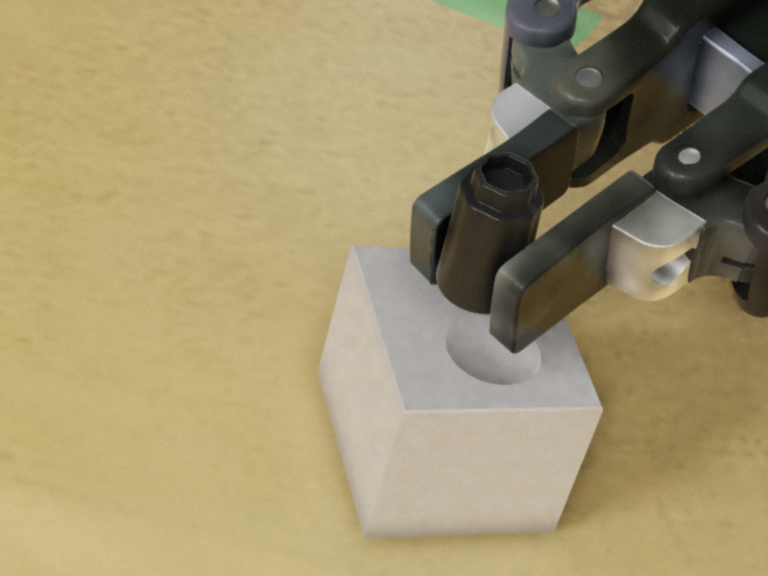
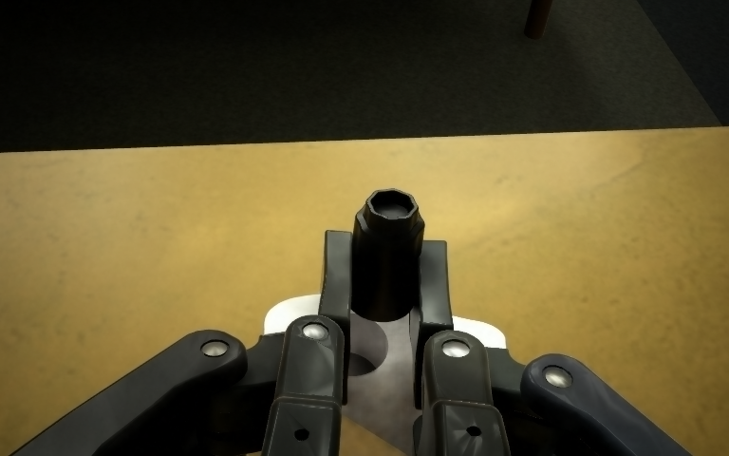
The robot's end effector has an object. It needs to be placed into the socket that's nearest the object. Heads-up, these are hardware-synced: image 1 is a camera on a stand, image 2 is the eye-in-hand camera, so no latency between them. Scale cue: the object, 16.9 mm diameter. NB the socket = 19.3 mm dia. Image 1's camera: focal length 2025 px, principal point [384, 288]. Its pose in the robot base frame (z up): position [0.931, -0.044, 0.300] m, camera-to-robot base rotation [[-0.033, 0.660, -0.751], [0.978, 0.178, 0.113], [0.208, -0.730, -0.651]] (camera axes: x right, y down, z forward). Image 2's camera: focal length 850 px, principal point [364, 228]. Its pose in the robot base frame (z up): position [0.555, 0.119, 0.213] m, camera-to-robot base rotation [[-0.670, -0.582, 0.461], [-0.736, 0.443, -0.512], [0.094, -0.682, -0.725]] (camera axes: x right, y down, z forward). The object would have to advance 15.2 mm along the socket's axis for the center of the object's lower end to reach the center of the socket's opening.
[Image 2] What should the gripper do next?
Swing the object's upper end 6° toward the viewer, pivoting on its lower end. Move the object 0.54 cm to the left and 0.40 cm toward the viewer. Then guide it straight in.
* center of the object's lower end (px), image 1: [479, 282]
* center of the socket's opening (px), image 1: [493, 349]
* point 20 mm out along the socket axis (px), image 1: [519, 275]
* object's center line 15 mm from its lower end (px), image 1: [493, 227]
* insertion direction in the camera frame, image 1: [-0.21, 0.73, 0.65]
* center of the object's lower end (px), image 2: [379, 297]
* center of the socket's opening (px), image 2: [350, 343]
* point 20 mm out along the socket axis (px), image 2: [357, 294]
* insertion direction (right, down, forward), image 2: [-0.09, 0.68, 0.73]
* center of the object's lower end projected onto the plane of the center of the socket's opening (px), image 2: [373, 334]
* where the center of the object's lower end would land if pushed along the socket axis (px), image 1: [460, 338]
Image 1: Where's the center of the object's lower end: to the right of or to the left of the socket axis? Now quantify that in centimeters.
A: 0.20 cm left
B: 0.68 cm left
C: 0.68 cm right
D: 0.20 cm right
B
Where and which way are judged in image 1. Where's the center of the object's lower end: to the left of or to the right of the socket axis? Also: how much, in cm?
0.68 cm left
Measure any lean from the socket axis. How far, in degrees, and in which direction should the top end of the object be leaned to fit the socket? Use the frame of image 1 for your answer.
3° to the right
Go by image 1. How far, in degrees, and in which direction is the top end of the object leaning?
3° to the left
